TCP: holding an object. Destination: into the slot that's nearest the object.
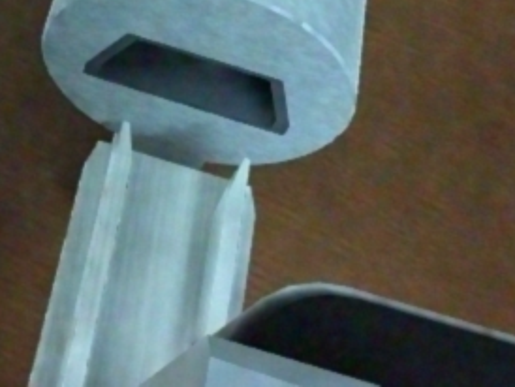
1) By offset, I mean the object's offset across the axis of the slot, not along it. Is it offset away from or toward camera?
Away
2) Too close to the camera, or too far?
Too far.
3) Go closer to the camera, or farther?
Closer.
